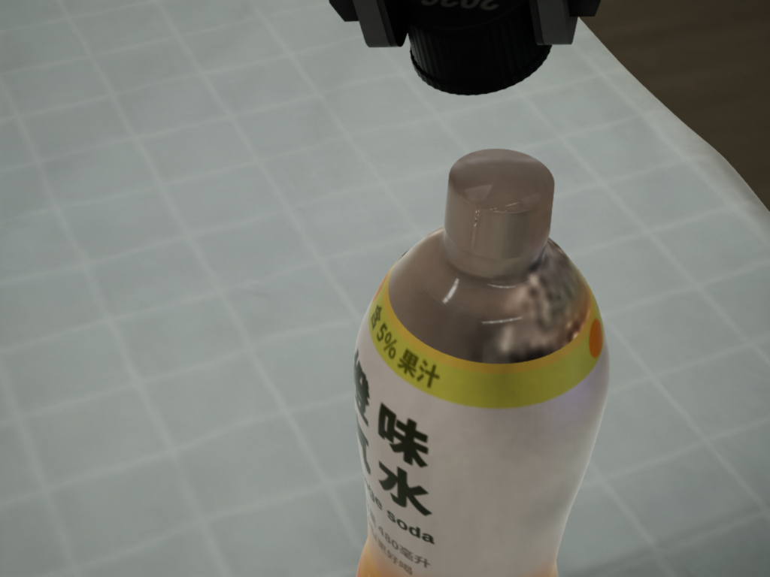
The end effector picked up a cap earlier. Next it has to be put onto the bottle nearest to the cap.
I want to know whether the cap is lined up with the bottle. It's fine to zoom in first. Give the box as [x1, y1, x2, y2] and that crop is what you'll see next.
[310, 0, 680, 370]
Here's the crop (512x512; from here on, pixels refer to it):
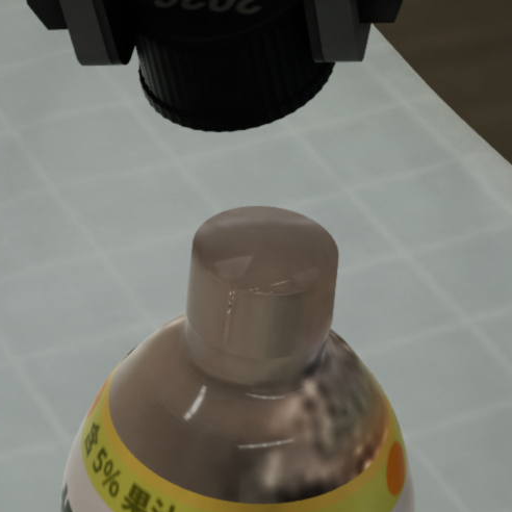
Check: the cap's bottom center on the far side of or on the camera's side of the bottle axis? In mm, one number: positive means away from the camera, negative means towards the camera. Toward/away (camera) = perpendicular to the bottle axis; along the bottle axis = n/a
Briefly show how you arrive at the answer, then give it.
Bottom at (238, 65), bottle at (265, 249)
Gap along the axis ≈ 38.8 mm
Pushed straight on, it lands at (218, 263)
Its miss has a component of 19.0 px towards the camera
Scale that way ≈ 3.62 px/mm
Offset = 19.0 / 3.62 = 5.2 mm
Answer: -5.2
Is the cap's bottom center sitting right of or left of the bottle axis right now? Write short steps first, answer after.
Bottom at (238, 65), bottle at (265, 249)
Gap along the axis ≈ 38.8 mm
Pushed straight on, it lands at (218, 263)
Its miss has a component of 45.0 px left
Scale that way ≈ 5.95 px/mm
Offset = 45.0 / 5.95 = 7.6 mm
Answer: Left
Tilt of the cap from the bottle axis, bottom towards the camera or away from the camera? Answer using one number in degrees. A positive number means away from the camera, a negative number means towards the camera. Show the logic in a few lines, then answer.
If it were straight, the cap would be seen about 58° from end-on
It's seen about 50° from end-on
Its top leans 58 - 50 = 8° towards the camera, so its bottom points away from the camera
Answer: +8
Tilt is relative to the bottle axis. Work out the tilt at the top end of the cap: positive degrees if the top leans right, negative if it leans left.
-14°
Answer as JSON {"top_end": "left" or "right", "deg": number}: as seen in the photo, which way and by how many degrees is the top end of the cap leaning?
{"top_end": "left", "deg": 14}
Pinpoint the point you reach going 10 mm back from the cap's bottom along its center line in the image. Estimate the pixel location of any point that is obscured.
(227, 15)
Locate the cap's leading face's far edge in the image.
(242, 2)
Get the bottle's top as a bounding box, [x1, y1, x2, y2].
[191, 205, 339, 295]
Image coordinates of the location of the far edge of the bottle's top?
(269, 205)
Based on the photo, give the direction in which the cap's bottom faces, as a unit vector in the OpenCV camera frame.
[0.21, 0.64, 0.74]
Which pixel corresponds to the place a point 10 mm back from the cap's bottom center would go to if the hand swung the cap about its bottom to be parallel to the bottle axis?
(244, 9)
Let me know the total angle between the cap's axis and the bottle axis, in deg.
16
